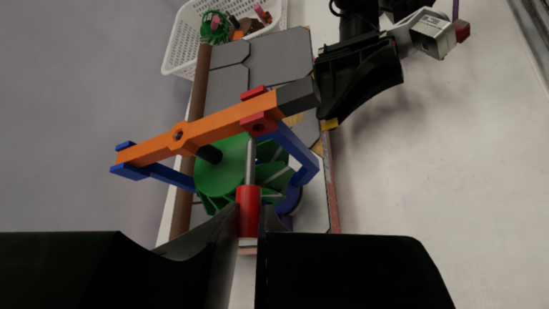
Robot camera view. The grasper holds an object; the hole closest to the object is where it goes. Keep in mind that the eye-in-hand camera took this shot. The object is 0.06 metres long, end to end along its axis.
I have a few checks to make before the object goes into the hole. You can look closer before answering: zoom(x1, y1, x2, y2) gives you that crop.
zoom(200, 90, 300, 190)
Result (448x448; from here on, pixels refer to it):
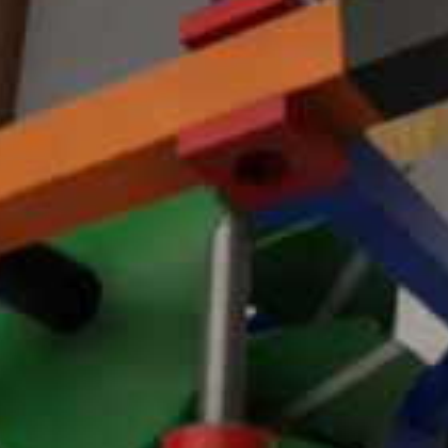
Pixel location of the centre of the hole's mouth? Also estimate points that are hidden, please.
(263, 168)
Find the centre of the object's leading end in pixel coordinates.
(228, 218)
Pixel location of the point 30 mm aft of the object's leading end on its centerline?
(220, 424)
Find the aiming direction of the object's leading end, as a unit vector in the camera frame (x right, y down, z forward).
[0.00, -0.91, 0.41]
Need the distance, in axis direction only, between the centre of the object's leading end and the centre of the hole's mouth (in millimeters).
8.8 mm
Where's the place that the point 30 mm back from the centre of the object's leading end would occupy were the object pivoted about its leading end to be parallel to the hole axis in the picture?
(229, 420)
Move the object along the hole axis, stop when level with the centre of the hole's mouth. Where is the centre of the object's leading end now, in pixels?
(228, 165)
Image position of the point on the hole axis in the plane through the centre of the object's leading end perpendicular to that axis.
(263, 221)
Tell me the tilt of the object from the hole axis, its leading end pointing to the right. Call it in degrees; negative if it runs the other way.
2.2
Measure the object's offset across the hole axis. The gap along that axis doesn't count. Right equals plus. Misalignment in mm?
-4.9 mm
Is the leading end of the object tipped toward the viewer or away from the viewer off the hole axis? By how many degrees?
toward, 2.9°
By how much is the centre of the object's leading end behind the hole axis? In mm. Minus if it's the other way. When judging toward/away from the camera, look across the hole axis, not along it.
-0.9
